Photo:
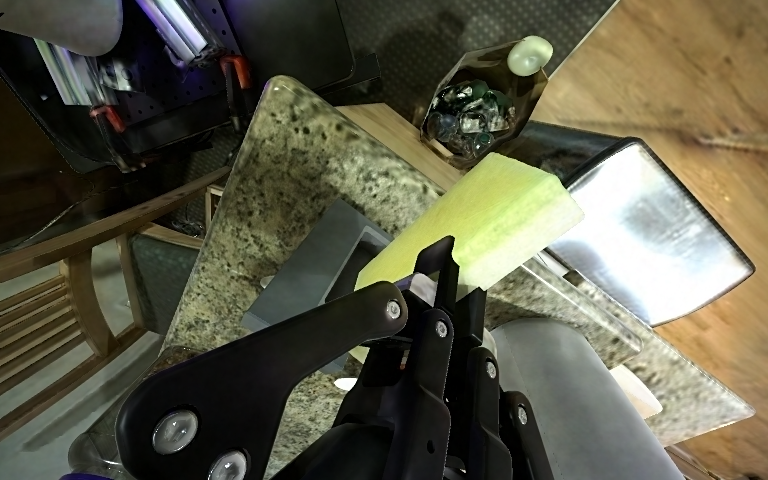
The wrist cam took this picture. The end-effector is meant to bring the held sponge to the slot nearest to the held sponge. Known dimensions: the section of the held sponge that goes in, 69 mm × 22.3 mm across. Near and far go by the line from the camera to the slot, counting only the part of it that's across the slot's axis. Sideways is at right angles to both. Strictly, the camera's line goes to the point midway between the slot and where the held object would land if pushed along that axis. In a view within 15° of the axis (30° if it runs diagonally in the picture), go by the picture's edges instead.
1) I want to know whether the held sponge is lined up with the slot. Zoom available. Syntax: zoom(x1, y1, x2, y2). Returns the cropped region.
zoom(200, 30, 650, 480)
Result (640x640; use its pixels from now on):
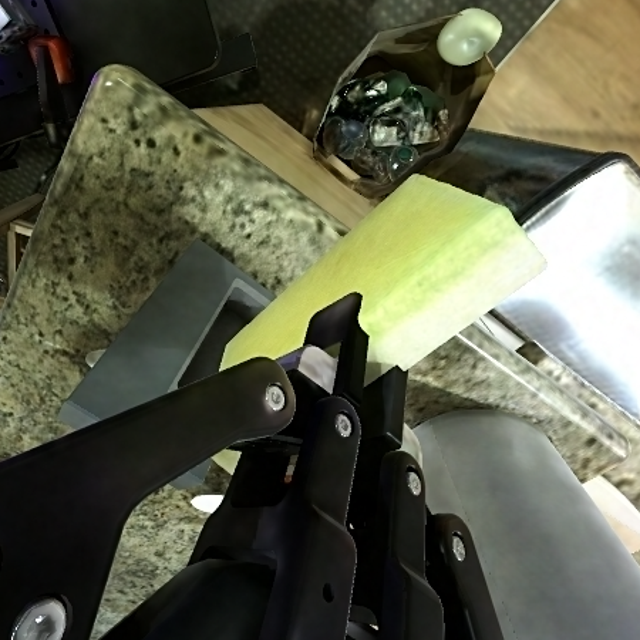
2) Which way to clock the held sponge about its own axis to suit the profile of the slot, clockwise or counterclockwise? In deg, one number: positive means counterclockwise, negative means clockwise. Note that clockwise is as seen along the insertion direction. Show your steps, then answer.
Across its leading end, its midline runs from [212, 388] to [250, 418]
Matched to the slot, that would run from [212, 388] to [250, 418]
So it's rolled about 0°
=> 0
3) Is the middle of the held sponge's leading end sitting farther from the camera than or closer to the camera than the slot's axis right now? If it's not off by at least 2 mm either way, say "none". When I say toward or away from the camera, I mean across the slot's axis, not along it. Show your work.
Leading end at [231, 404], slot at [228, 343]
Gap along the axis ≈ 19.5 mm
Pushed straight in, it lands at [212, 414]
Its miss has a component of 53.4 px closer to the camera
Scale that way ≈ 1.78 px/mm
Offset = 53.4 / 1.78 = 30.0 mm
=> closer
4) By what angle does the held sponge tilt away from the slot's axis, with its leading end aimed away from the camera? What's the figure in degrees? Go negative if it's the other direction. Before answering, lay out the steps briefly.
If it were straight, the held sponge would be seen about 30° from end-on
It's seen about 57° from end-on
Its rear end leans 57 - 30 = 27° farther from the camera, so its leading end points closer to the camera
=> -27
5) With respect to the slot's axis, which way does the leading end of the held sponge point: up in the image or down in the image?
down
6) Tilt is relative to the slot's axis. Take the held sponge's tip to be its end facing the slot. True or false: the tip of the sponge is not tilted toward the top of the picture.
True
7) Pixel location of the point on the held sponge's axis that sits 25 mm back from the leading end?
[272, 369]
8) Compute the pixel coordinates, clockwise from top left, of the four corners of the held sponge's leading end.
[223, 346], [255, 372], [242, 486], [194, 452]
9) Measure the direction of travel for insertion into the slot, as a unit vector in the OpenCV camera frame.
[-0.51, 0.46, 0.73]
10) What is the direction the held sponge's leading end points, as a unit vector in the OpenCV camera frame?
[-0.69, 0.64, 0.33]
